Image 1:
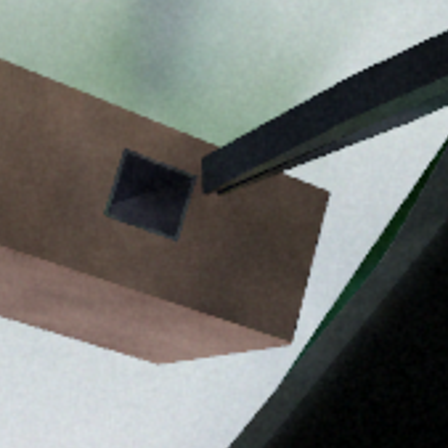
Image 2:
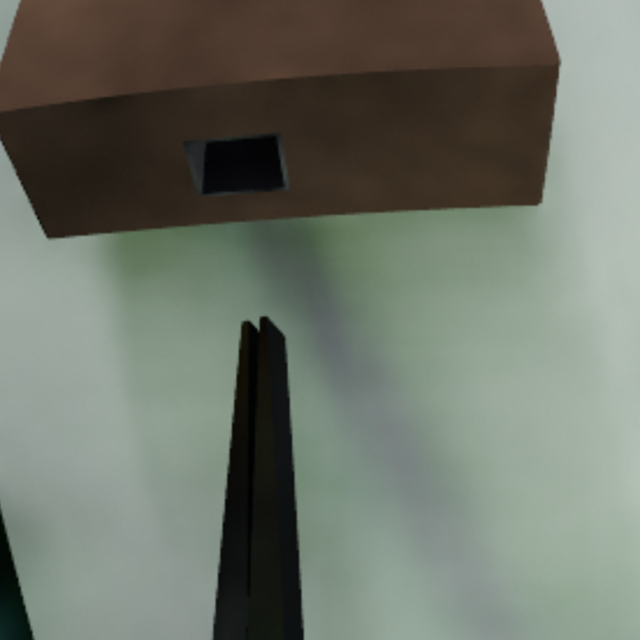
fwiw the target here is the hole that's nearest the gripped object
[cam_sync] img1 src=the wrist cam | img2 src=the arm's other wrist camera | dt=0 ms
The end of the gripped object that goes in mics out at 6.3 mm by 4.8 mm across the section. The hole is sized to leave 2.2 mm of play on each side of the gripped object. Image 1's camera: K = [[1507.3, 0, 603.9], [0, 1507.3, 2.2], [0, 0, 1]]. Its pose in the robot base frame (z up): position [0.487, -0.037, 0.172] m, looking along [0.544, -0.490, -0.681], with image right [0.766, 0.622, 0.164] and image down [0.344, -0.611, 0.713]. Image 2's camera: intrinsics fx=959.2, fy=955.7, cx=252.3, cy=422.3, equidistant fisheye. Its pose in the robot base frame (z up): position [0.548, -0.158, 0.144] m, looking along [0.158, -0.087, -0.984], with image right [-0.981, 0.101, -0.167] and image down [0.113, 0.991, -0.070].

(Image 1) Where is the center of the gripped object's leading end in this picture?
x=211, y=176

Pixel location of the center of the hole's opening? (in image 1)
x=151, y=195

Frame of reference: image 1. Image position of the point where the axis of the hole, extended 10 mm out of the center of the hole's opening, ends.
x=183, y=184

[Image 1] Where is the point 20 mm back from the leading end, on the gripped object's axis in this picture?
x=297, y=137

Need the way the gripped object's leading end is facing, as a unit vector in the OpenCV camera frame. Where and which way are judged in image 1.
[-0.68, 0.31, 0.66]

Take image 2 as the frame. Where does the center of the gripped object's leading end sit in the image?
x=264, y=329

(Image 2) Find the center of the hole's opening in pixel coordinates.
x=237, y=166

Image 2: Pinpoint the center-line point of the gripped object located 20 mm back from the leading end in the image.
x=260, y=513

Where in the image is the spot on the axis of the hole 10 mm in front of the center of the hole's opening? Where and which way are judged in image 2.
x=235, y=226

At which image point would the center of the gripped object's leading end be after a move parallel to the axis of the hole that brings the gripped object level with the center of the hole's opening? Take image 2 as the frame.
x=266, y=144

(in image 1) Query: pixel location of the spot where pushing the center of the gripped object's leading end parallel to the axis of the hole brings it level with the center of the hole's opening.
x=119, y=206

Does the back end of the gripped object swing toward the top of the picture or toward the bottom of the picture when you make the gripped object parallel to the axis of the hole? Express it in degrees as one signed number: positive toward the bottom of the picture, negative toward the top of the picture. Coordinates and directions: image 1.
4

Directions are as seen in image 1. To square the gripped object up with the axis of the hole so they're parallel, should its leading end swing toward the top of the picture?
yes

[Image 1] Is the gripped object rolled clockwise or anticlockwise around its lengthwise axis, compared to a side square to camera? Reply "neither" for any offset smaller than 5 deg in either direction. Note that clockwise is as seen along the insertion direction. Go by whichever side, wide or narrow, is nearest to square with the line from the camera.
clockwise

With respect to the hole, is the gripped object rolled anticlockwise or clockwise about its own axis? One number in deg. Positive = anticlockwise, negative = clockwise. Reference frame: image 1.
17

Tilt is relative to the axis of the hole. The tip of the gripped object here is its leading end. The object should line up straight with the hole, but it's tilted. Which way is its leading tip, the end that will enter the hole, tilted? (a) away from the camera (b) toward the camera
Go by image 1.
b

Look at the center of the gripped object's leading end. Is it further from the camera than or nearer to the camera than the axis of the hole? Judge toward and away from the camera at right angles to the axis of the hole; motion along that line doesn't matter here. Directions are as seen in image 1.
nearer

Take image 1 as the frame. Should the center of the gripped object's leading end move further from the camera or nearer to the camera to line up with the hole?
further
